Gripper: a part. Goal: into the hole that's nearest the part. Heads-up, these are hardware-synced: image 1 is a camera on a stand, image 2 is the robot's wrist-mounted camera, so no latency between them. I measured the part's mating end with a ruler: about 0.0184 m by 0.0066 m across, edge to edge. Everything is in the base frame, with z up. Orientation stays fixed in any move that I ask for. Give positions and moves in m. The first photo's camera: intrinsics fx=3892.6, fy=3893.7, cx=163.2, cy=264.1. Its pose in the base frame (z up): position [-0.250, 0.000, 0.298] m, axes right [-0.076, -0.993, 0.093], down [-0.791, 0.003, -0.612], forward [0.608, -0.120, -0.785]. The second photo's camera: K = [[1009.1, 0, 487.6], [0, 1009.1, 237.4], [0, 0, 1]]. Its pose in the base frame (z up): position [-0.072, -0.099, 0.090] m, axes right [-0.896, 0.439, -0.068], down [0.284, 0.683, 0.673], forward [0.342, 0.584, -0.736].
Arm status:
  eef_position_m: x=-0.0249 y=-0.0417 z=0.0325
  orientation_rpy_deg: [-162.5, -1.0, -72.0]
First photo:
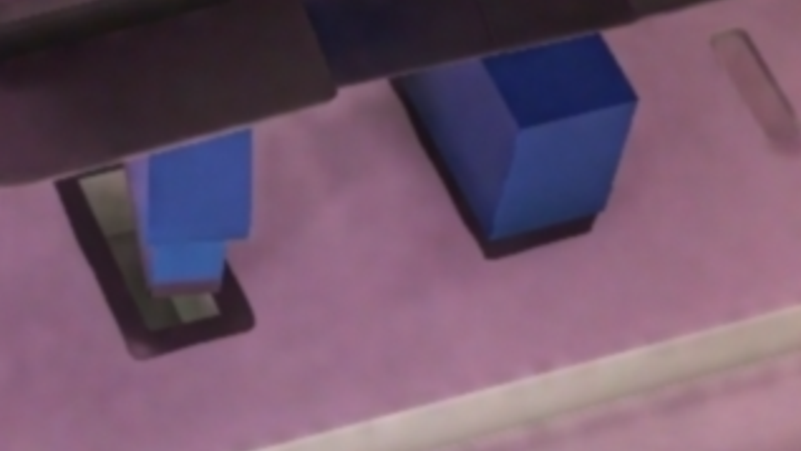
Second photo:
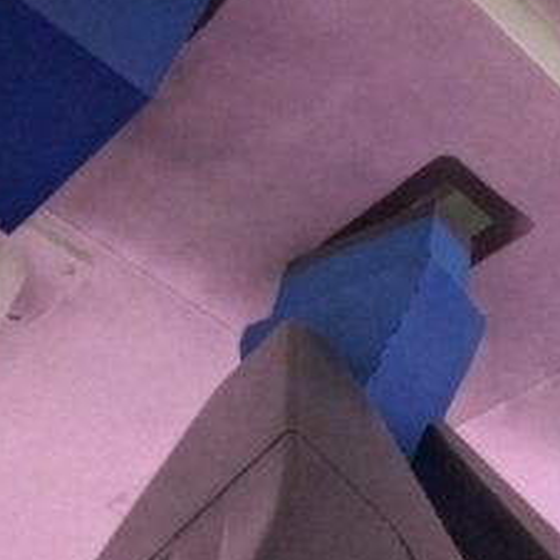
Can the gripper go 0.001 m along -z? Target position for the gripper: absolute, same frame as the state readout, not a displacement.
x=-0.0249 y=-0.0417 z=0.0315

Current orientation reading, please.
[-162.5, -1.0, -72.0]

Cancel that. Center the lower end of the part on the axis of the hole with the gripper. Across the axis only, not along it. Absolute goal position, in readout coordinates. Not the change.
x=-0.0268 y=-0.0398 z=0.0325
